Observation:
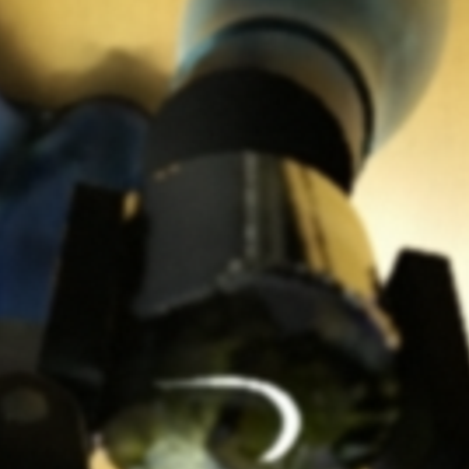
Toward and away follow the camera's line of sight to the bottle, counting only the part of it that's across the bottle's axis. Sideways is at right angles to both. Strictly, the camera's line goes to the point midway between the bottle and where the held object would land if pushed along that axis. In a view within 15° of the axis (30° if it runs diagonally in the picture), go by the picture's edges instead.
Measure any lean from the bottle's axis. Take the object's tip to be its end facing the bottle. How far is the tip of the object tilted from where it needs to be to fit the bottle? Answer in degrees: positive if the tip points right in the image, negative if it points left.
-14.8°
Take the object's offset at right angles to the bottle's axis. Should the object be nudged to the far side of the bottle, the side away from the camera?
No
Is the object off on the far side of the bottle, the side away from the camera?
Yes
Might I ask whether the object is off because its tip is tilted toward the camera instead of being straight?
Yes
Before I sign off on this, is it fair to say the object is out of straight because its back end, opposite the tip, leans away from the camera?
Yes
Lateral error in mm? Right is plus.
5 mm
